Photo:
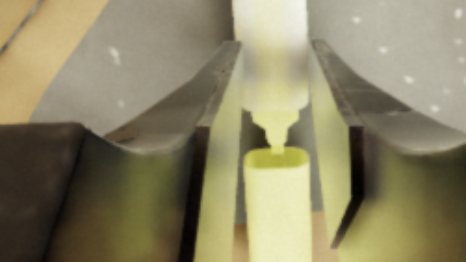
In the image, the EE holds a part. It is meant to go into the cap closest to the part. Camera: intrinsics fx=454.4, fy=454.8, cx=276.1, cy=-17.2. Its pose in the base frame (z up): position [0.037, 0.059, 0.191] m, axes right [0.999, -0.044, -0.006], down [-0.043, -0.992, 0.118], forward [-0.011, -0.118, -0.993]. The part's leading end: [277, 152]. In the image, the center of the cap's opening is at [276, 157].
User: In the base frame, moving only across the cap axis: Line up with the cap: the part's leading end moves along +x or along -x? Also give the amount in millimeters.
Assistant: 0.5 mm -x
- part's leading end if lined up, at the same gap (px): [276, 152]
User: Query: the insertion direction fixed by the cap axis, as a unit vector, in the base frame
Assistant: [0.00, -1.00, 0.00]
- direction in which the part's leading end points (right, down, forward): [0.04, 0.94, 0.33]
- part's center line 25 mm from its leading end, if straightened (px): [274, 86]
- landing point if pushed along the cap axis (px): [277, 157]
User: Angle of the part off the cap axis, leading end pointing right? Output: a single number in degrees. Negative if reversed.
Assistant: 0
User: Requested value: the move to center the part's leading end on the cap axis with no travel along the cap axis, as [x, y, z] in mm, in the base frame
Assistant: [-0.5, 0.0, 0.1]
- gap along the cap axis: 2.0 mm
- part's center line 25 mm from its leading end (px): [274, 93]
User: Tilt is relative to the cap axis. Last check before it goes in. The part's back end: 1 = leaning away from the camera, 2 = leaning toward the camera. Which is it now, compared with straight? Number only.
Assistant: 2
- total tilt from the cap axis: 13 degrees
